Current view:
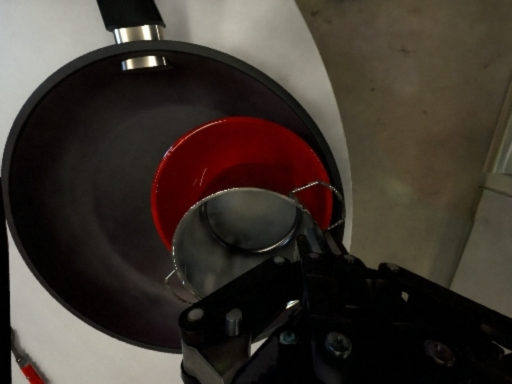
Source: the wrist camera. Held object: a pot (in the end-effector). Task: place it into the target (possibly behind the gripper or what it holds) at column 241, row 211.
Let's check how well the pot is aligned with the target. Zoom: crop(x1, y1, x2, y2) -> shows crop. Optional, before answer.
crop(110, 50, 410, 350)
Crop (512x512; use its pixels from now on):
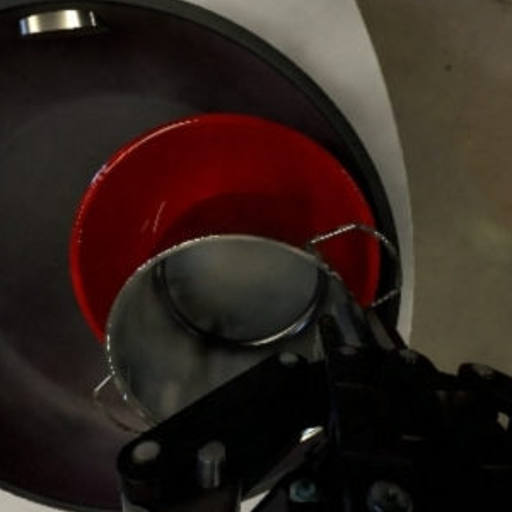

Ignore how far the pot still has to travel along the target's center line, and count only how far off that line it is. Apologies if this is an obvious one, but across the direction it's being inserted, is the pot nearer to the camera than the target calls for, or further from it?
nearer

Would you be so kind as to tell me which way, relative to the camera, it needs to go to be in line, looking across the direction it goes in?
Away from the camera

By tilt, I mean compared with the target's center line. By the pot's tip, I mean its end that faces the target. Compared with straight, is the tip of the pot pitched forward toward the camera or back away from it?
The tip is pitched forward toward the camera.

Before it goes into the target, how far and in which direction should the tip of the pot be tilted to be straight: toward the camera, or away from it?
3° away from the camera

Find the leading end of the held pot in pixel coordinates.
[241, 275]

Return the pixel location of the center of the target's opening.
[224, 274]

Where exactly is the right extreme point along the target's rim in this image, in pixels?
[367, 290]

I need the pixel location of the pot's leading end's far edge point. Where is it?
[233, 344]

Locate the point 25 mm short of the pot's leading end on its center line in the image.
[239, 299]

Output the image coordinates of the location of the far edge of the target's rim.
[211, 394]

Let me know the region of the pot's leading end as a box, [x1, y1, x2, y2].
[157, 194, 325, 344]

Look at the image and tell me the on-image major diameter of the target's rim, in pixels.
292 px

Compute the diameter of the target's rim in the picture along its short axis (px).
268 px

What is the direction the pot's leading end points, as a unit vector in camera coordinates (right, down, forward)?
[0.01, -0.36, 0.93]

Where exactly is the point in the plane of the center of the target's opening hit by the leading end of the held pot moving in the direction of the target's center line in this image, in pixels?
[241, 272]
